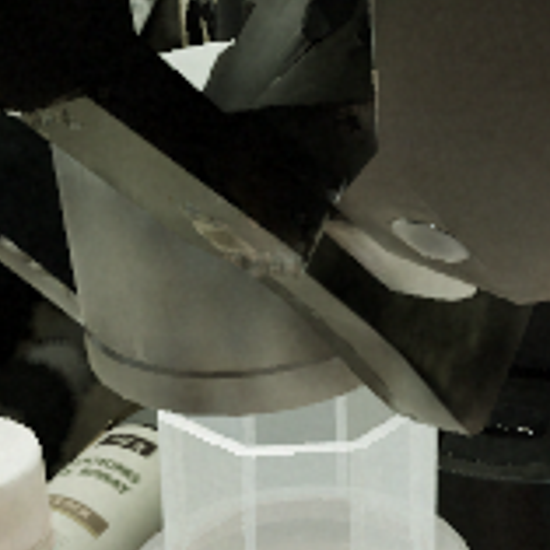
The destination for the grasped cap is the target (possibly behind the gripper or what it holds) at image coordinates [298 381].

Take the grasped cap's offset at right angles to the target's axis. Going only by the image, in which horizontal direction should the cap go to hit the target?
Rightward
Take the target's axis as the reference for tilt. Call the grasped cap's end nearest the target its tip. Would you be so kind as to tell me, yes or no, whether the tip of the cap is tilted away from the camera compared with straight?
Yes
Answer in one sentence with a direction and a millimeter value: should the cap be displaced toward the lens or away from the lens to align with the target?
It should be displaced 3.2 mm toward the lens.
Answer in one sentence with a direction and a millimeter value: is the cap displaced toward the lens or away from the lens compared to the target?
It is displaced 3.2 mm away from the lens.
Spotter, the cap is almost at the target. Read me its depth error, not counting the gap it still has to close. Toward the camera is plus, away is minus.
-3.2 mm
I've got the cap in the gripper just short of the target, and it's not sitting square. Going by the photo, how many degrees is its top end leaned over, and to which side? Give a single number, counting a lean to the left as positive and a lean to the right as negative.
6°
